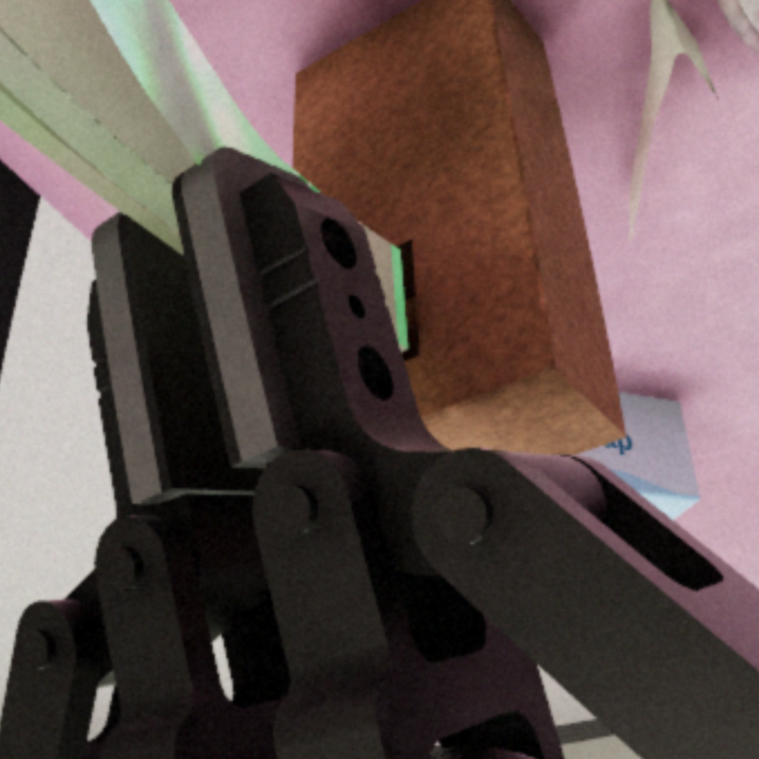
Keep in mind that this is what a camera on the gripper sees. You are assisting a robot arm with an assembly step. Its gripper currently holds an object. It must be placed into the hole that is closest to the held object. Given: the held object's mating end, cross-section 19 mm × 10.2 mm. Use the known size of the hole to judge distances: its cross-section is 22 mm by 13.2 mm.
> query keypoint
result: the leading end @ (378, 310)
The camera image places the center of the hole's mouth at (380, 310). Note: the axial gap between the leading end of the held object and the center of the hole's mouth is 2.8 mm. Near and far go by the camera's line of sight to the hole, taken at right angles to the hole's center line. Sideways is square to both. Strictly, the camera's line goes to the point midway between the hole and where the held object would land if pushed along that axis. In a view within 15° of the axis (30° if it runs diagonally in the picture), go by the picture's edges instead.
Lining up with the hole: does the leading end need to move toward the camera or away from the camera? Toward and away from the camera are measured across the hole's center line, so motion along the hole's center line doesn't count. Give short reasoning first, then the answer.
Leading end at (378, 310), hole at (380, 310)
Gap along the axis ≈ 2.8 mm
Pushed straight in, it lands at (389, 318)
Its miss has a component of 12.2 px toward the camera
Scale that way ≈ 4.4 px/mm
Offset = 12.2 / 4.4 = 2.8 mm
So: Away
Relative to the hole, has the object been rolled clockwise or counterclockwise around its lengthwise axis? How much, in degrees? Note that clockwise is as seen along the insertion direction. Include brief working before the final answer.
Across its leading end, its midline runs from (353, 322) to (404, 297)
Matched to the hole, that would run from (353, 321) to (404, 298)
So it's rolled about 2° counterclockwise
So: Counterclockwise, 2 degrees
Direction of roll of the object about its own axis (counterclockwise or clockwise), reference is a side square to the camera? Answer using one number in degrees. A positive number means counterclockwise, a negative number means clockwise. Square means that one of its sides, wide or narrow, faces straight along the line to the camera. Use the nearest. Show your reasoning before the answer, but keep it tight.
Across its leading end, its midline runs from (353, 322) to (404, 297)
Square to the camera, that would run from (358, 335) to (398, 285)
So it's rolled about 36° clockwise
So: -36
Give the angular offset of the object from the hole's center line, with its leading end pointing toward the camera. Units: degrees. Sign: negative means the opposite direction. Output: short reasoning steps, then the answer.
Leading end at (378, 310)
50 mm back along its center line: (138, 115)
If it were straight, that would be at (141, 117)
The difference has a component of 3.4 px away from the camera
At about 3.39 px/mm, that's 3.4 / 3.39 = 1.0 mm
Its rear end leans asin(1.0 / 50) = 1° that way, so its leading end points toward the camera
So: 1
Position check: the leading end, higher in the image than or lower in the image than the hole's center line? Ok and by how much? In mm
Lower, 0.1 mm
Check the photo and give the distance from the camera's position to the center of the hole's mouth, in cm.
15.8 cm
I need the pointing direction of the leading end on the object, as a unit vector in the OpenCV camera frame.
[0.60, 0.51, 0.62]
